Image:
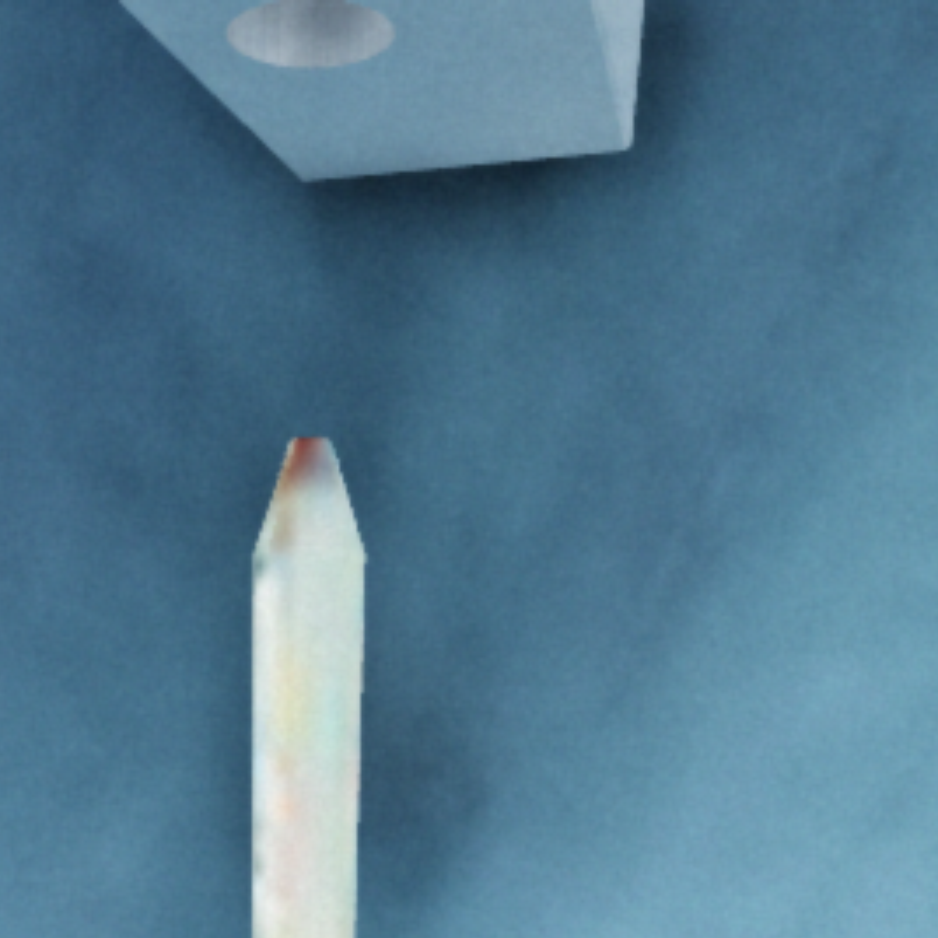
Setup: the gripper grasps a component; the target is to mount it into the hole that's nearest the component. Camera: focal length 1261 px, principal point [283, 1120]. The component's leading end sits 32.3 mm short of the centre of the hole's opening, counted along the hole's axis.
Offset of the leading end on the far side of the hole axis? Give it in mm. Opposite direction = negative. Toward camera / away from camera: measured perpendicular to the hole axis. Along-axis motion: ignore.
1.7

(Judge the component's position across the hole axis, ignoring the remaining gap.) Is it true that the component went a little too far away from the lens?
Yes

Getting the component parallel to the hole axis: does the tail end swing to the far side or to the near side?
far side

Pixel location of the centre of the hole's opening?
[310, 35]

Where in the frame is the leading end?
[310, 439]

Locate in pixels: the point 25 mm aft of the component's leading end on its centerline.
[307, 698]

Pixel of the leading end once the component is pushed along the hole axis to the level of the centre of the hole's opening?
[315, 43]

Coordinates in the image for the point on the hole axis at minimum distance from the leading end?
[306, 437]
